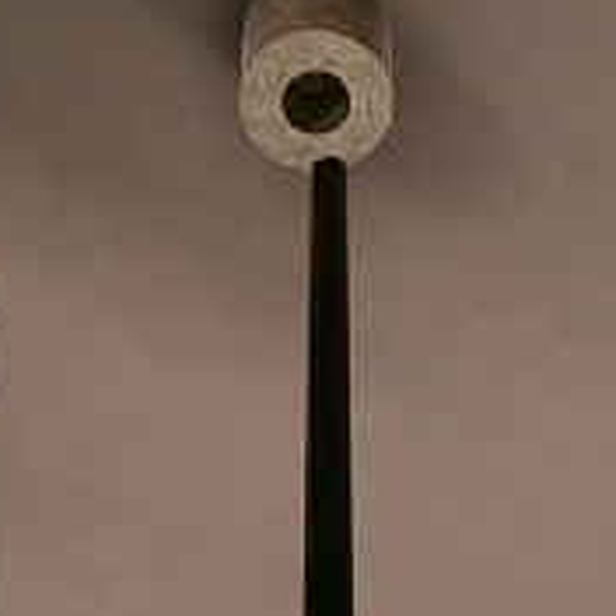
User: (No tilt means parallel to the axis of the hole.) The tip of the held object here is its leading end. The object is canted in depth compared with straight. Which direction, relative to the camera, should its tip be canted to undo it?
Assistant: Away from the camera

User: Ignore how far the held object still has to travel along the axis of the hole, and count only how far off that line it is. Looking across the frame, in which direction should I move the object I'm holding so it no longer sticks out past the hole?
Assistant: To the left.

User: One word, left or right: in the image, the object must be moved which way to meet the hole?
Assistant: left

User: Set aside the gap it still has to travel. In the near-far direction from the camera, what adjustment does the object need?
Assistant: Move it nearer the camera.
